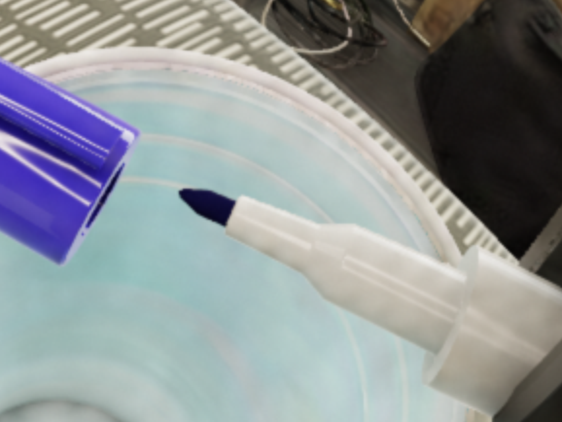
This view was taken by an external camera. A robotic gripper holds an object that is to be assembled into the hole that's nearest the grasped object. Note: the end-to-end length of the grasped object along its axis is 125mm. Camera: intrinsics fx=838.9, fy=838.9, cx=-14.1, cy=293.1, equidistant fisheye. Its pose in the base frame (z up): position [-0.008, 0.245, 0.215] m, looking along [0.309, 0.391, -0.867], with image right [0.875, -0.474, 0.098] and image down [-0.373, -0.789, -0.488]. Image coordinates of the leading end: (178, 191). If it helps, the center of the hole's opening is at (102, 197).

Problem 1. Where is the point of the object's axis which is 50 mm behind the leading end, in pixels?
(526, 349)

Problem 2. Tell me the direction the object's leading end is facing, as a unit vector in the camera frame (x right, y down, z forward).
[-0.87, -0.40, 0.29]

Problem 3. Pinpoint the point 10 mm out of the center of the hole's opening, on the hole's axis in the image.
(169, 234)

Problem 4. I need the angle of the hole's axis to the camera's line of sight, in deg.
85.5°

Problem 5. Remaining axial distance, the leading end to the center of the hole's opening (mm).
8 mm

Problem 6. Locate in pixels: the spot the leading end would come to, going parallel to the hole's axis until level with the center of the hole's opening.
(121, 160)

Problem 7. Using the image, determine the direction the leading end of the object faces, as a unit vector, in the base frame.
[-0.52, 0.84, -0.14]

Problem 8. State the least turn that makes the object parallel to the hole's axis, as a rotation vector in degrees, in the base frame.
[9, 5, 0]

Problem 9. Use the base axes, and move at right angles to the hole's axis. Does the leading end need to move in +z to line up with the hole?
no

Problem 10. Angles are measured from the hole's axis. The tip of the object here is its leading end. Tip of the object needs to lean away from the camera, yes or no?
No

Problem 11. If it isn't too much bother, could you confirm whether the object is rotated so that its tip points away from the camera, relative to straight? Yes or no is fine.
Yes

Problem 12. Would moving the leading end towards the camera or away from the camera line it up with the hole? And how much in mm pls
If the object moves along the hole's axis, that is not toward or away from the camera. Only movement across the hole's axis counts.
Unclear from this view: somewhere between 4 mm towards and 9 mm away. A closer look or another angle would help.

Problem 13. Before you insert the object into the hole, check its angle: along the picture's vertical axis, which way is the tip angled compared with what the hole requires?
Down

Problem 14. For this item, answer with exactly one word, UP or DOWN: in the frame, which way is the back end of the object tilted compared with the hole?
UP

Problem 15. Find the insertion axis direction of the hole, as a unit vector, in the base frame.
[-0.52, 0.85, 0.03]
